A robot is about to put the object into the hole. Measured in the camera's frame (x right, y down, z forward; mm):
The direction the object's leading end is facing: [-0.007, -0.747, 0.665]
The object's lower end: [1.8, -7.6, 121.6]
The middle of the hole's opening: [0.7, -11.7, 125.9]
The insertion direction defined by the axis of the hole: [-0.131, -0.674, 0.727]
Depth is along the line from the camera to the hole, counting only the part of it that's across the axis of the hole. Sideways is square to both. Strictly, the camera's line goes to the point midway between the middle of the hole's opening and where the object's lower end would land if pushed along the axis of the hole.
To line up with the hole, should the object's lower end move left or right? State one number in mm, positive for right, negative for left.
-0.3

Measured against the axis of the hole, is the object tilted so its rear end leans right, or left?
left

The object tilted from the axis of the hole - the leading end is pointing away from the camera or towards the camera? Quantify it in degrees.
towards, 4 deg
